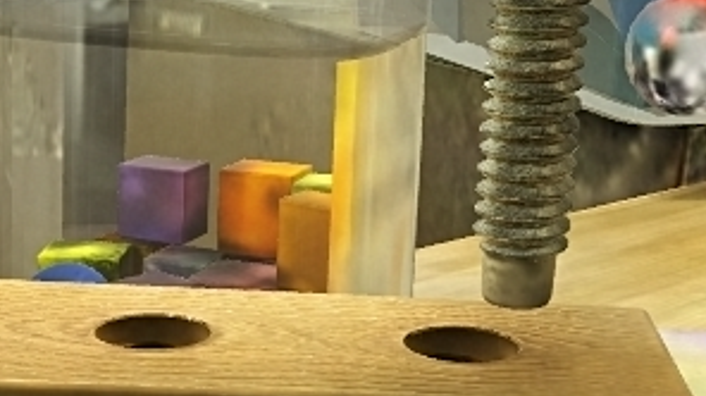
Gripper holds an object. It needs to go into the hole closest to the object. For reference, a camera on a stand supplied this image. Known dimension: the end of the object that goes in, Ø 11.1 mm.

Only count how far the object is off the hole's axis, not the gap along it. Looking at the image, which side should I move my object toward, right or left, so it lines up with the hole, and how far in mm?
Left, 6.0 mm

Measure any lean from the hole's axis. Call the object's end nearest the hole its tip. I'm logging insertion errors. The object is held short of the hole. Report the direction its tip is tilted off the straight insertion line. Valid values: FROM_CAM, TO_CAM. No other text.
FROM_CAM
